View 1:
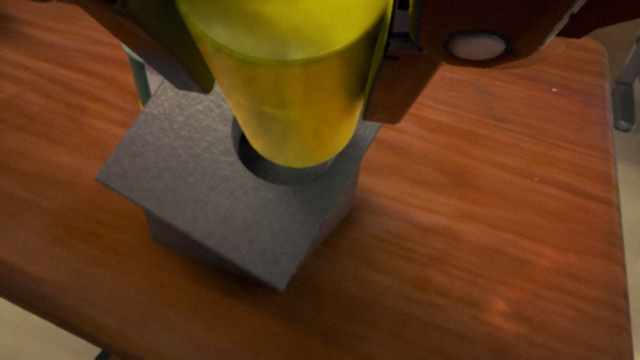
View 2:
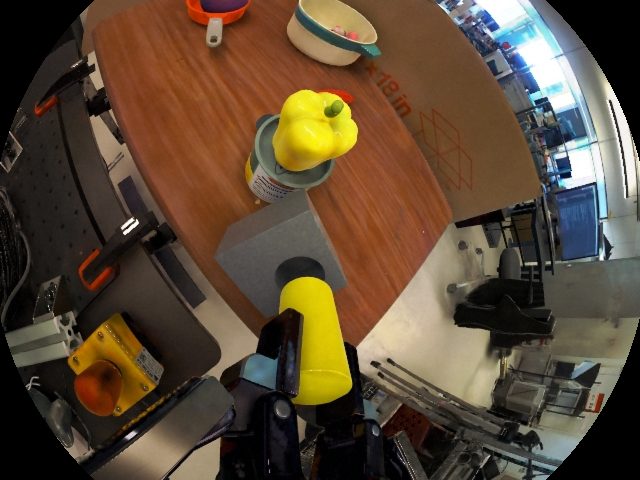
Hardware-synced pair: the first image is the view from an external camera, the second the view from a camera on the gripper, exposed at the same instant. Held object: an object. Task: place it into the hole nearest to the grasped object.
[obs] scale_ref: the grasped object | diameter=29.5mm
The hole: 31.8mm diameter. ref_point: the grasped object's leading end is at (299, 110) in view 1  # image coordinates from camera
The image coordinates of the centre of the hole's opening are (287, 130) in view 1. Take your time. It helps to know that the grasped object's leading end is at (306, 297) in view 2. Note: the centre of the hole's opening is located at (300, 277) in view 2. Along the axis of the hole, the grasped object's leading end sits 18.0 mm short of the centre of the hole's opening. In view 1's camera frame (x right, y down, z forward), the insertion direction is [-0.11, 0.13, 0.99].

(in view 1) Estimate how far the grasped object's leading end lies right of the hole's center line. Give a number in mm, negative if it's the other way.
+2

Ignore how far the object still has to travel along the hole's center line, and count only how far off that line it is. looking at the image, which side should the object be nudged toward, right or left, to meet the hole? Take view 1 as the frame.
left

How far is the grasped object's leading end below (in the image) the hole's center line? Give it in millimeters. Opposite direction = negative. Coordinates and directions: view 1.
-1

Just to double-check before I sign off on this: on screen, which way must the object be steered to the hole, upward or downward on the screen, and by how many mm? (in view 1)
Downward, 1 mm

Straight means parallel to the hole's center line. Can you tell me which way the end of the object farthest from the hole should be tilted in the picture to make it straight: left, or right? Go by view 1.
Right

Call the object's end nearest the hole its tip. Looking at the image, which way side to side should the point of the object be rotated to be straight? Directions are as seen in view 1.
Left

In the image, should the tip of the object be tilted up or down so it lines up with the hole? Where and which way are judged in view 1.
up

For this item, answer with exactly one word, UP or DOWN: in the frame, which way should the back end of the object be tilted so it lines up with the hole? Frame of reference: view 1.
DOWN
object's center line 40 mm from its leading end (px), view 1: (292, 29)
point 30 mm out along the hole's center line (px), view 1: (291, 99)
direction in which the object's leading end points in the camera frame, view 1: [-0.02, 0.18, 0.98]
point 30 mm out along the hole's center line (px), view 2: (303, 313)
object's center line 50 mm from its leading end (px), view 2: (312, 373)
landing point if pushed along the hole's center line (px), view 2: (304, 278)
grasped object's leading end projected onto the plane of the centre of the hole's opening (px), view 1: (295, 128)

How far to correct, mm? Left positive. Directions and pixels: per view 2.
3 mm

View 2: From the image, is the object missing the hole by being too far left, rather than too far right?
No

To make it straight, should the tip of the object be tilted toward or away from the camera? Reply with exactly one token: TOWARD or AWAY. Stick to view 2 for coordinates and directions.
TOWARD
